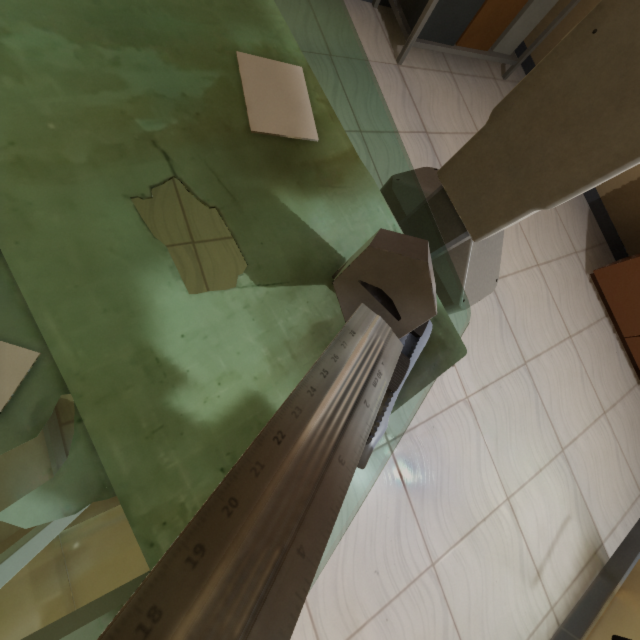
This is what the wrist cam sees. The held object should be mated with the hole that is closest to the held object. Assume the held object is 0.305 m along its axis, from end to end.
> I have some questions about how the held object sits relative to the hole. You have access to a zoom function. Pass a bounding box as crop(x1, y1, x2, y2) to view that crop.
crop(220, 220, 540, 540)
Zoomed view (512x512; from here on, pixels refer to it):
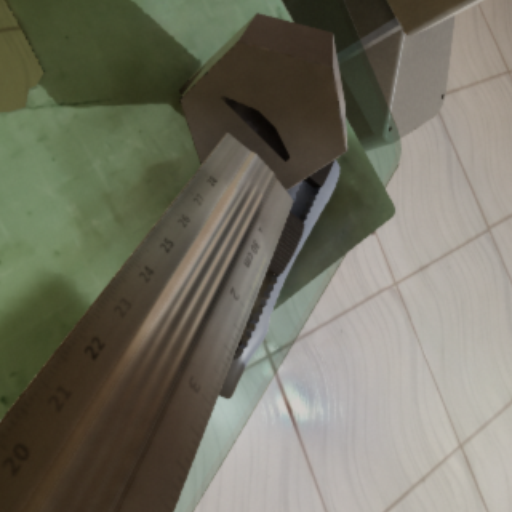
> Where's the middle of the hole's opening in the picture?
(260, 124)
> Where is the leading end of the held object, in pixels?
(262, 165)
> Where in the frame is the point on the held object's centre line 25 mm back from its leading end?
(239, 207)
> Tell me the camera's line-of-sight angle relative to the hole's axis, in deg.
25.9 degrees
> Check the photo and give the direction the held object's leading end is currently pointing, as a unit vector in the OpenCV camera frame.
[0.44, -0.46, 0.77]
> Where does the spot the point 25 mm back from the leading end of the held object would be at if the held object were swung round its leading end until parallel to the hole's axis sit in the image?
(250, 210)
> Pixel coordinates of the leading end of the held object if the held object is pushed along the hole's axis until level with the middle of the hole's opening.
(272, 129)
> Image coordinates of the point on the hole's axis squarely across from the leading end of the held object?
(248, 160)
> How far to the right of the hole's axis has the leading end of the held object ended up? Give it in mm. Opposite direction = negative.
4.7
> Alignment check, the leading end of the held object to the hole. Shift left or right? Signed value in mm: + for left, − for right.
4.7
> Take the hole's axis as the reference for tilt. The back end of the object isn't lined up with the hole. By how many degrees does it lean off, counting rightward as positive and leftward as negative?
-7.3°
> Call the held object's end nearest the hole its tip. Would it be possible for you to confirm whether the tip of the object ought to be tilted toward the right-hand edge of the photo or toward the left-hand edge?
It ought to be tilted toward the left-hand edge.
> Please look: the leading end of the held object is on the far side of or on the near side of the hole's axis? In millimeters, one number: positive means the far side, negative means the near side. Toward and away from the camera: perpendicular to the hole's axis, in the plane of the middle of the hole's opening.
0.7
